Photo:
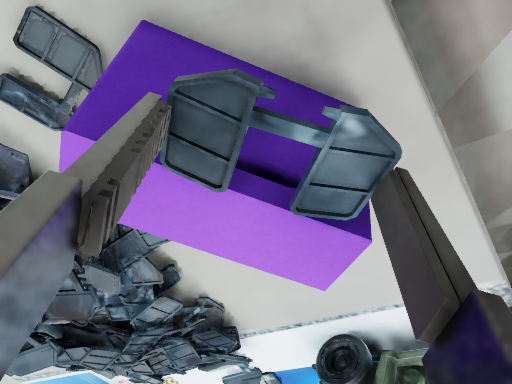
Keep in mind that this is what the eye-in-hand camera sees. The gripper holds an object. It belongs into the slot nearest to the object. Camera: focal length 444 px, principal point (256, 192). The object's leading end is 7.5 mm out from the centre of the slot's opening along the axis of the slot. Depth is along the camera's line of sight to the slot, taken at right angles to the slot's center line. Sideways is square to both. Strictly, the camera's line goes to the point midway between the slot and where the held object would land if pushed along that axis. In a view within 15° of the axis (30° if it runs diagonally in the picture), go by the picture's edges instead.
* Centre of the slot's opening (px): (261, 168)
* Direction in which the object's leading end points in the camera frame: [-0.25, 0.60, 0.76]
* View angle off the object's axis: 40°
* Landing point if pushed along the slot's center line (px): (249, 210)
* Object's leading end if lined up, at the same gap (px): (269, 154)

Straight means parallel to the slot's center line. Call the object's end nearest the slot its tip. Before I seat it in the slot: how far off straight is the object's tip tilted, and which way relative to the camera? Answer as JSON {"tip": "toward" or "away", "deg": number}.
{"tip": "away", "deg": 6}

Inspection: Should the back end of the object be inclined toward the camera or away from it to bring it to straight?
The back end should be inclined 6° away from the camera.

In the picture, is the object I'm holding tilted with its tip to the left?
No

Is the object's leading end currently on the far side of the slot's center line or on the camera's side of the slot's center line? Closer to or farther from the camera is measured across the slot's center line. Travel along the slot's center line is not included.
Camera's side

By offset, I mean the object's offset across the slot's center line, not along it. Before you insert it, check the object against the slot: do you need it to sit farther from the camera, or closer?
Farther
